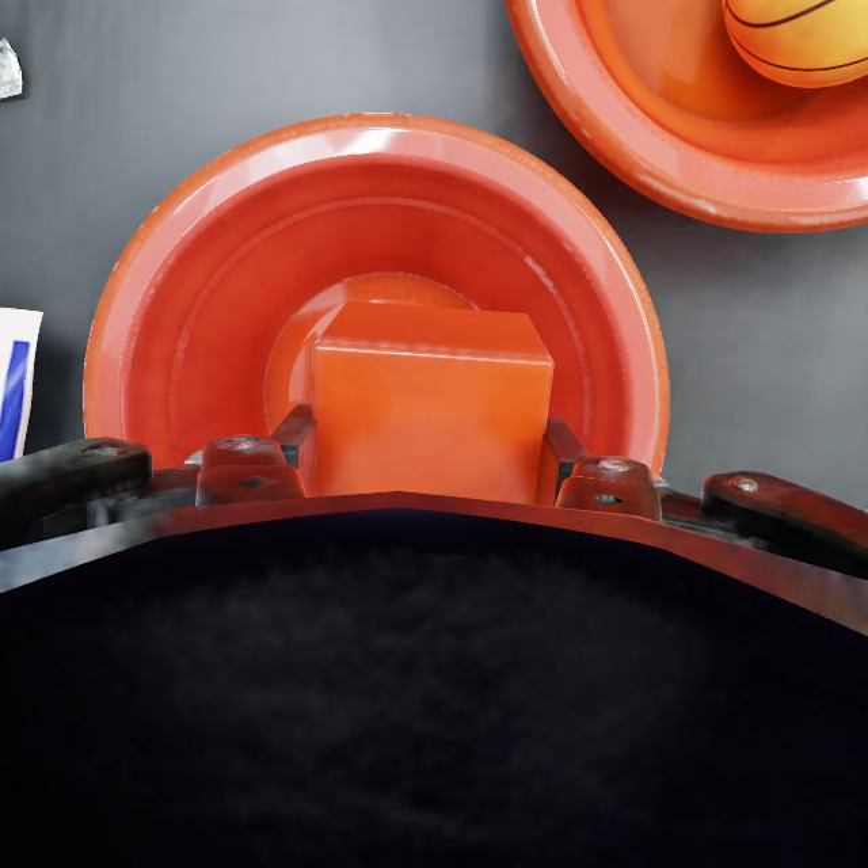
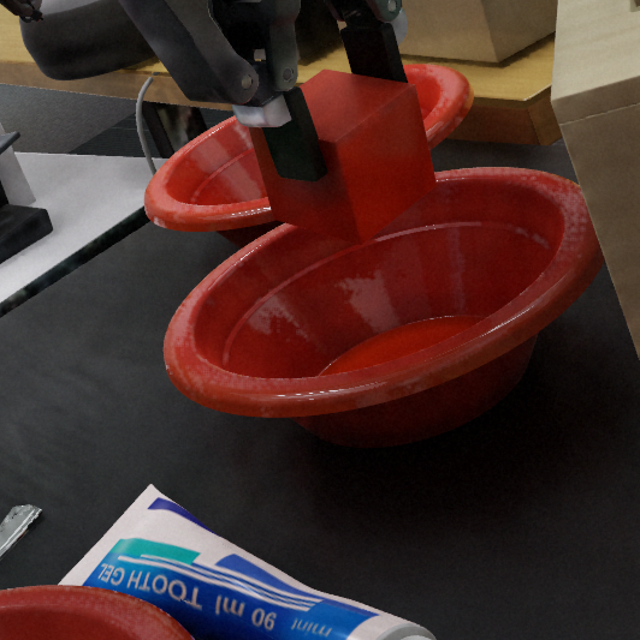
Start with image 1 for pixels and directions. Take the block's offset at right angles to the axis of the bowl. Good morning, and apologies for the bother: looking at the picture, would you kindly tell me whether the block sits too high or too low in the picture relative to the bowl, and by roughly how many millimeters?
Too high, by 11.2 mm
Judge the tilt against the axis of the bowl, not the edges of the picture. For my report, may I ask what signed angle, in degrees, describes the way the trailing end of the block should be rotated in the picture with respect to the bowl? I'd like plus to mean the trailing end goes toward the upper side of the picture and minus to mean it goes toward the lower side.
+11°
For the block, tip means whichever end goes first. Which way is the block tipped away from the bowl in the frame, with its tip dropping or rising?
rising
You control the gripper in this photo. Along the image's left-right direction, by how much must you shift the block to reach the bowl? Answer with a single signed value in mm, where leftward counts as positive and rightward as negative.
+15.6 mm
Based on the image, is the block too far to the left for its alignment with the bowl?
No
